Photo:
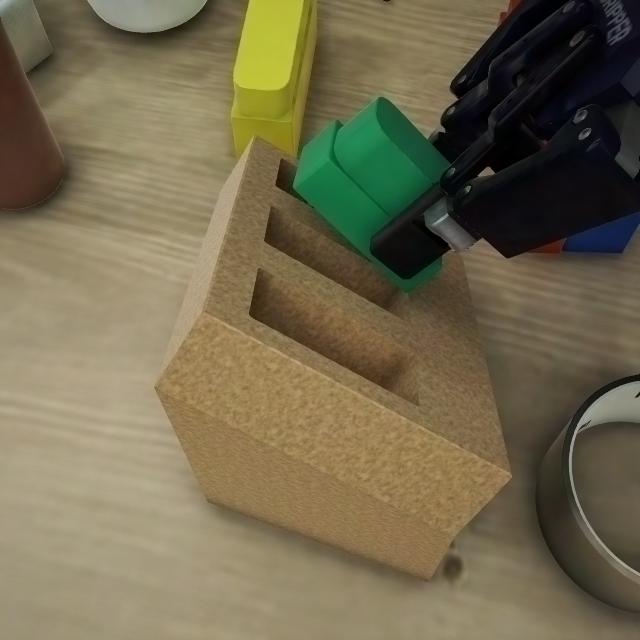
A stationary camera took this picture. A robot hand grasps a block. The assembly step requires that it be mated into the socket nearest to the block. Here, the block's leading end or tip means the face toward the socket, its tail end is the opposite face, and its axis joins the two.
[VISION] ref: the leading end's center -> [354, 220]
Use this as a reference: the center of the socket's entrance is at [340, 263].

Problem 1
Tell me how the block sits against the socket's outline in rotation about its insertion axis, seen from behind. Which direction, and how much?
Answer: Counterclockwise, 2 degrees
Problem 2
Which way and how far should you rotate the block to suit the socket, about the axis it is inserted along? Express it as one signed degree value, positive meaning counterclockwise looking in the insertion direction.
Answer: -2°
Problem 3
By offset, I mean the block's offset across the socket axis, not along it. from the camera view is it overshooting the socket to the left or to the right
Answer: to the left
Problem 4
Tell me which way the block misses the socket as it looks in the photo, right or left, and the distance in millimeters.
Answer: Left, 5 millimeters
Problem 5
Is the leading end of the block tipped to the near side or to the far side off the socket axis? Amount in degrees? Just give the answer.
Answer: far side, 5°
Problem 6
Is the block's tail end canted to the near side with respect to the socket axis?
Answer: yes
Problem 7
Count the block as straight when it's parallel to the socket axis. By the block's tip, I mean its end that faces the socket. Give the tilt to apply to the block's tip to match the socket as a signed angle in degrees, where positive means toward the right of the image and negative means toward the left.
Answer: +16°
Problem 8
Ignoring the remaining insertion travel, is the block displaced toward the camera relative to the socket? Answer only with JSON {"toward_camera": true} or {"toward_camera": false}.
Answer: {"toward_camera": false}
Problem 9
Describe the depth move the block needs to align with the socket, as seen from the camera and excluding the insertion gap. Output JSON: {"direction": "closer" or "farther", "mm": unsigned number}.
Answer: {"direction": "closer", "mm": 15}
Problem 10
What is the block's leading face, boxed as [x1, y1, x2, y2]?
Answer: [291, 146, 409, 294]
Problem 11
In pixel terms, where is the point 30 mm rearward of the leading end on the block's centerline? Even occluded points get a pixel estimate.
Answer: [413, 176]
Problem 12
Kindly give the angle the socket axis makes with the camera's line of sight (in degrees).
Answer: 67°
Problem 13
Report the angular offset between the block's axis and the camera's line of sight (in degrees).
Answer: 65°
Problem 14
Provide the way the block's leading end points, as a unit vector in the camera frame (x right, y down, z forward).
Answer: [-0.71, 0.49, 0.51]
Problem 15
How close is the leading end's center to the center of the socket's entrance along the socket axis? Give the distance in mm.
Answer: 12 mm
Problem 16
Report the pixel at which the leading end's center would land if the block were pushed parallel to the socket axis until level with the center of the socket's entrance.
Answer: [338, 243]
